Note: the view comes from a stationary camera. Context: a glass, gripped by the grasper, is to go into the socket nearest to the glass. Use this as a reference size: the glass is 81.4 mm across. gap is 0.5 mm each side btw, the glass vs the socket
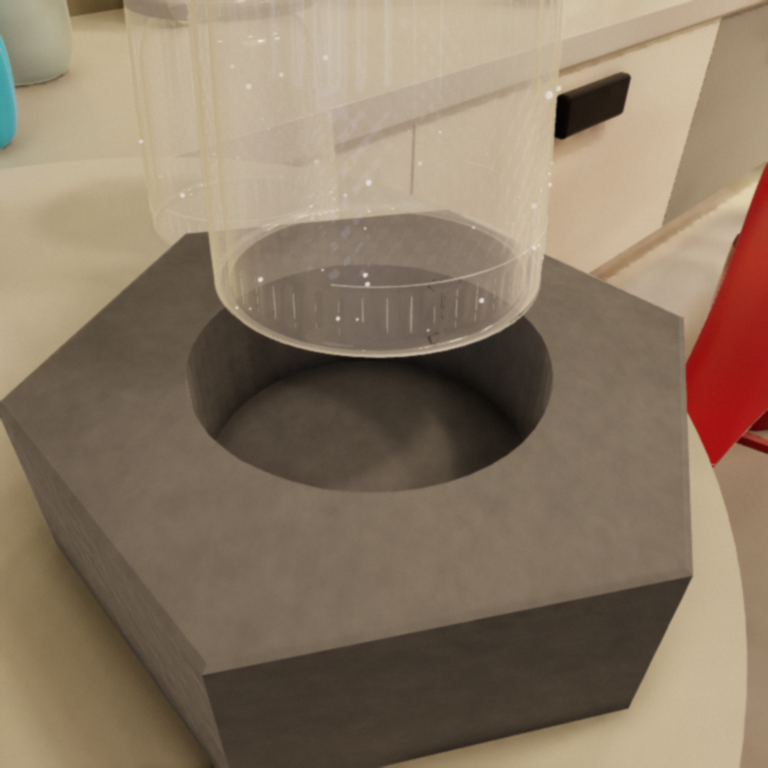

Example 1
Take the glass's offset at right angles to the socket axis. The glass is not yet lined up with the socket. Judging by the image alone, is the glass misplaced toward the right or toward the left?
Toward the right
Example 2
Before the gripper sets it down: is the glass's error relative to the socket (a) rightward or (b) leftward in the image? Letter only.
a
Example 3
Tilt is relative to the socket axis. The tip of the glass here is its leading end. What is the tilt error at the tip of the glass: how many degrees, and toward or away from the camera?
3° toward the camera
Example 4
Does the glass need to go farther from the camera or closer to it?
Closer to the camera, by 29 mm.
